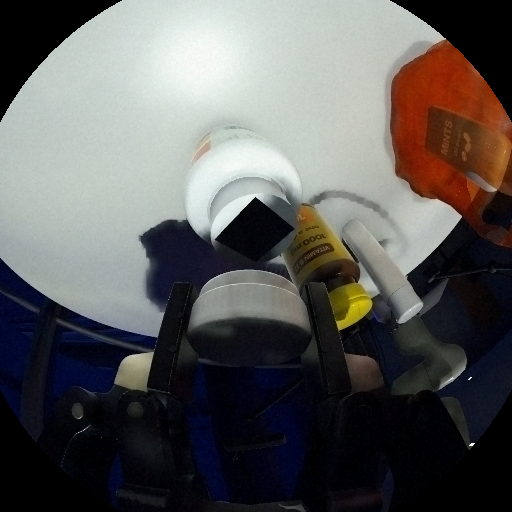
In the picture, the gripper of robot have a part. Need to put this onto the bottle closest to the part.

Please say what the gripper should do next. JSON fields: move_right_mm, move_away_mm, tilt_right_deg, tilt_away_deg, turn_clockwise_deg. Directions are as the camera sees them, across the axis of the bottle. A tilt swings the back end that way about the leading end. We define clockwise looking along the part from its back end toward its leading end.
{"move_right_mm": 8.5, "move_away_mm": -16.4, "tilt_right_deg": 11, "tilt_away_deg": 5, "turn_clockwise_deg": 0}
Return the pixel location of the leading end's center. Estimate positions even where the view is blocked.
(249,305)
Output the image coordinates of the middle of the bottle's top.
(255,233)
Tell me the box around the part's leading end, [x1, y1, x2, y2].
[199, 269, 300, 328]
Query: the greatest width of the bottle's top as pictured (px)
89 px
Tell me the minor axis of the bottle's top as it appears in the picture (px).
69 px
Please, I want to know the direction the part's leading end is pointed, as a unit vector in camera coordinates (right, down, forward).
[-0.01, -0.66, 0.75]
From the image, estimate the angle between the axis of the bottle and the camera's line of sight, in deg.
40 deg
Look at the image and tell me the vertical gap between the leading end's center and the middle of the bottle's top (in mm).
17.7 mm
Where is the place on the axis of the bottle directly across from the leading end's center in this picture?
(268,270)
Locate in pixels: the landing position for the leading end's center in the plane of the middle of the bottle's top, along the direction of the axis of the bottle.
(241,269)
